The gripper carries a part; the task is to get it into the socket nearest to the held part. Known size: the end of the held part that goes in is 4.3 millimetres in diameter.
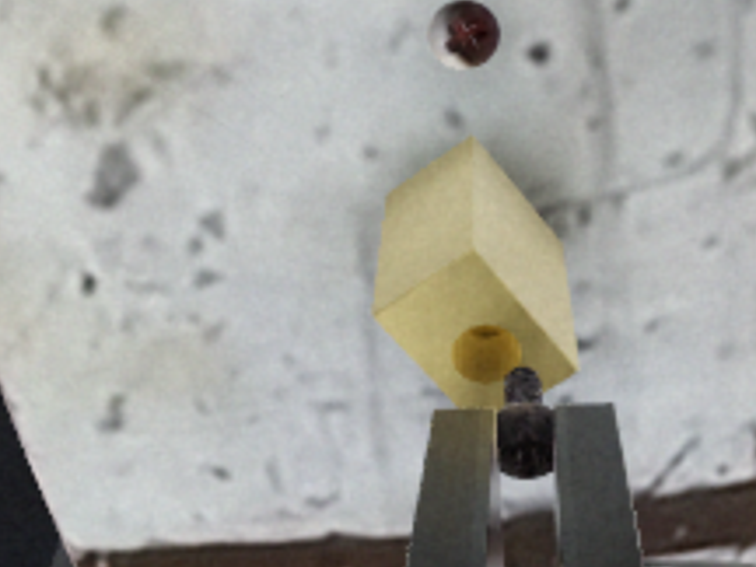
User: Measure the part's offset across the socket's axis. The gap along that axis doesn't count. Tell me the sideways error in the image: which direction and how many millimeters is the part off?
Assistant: Right, 4.0 mm
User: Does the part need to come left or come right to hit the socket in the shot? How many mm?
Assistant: Left, 4.0 mm
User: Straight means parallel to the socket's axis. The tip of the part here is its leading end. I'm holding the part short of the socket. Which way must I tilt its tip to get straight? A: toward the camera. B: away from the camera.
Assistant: A
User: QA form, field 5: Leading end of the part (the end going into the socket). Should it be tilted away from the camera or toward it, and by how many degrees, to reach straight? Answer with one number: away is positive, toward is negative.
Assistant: -3.2°
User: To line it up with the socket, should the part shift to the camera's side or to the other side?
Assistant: the camera's side
